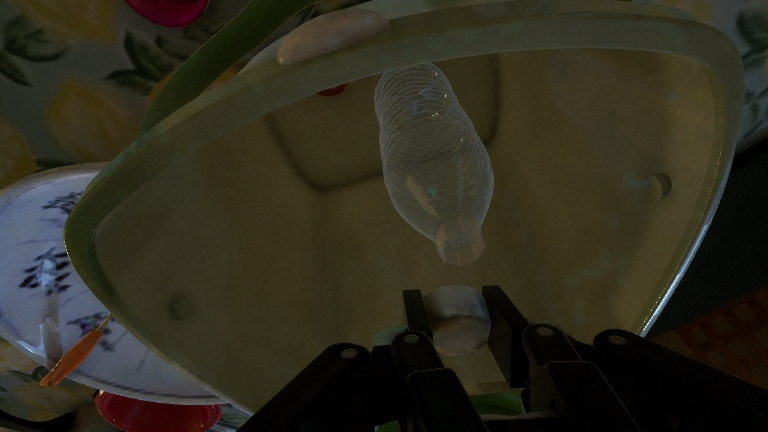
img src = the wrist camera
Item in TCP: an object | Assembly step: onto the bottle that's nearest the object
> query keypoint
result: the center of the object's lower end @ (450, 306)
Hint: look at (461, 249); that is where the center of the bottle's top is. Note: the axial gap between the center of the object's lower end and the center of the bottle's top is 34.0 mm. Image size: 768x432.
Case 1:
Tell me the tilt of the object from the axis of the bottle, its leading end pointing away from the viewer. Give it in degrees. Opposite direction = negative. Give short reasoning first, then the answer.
If it were straight, the object would be seen about 51° from end-on
It's seen about 53° from end-on
Its back end leans 53 - 51 = 2° away from the viewer, so its leading end points toward the viewer
So: -2
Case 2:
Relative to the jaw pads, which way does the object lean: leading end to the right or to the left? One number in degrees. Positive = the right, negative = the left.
0
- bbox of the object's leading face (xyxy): [416, 283, 485, 327]
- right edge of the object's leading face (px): (485, 299)
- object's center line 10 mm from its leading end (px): (454, 327)
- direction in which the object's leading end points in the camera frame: [-0.04, -0.63, 0.78]
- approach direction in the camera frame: [-0.07, -0.61, 0.79]
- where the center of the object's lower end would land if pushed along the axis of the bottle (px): (436, 250)
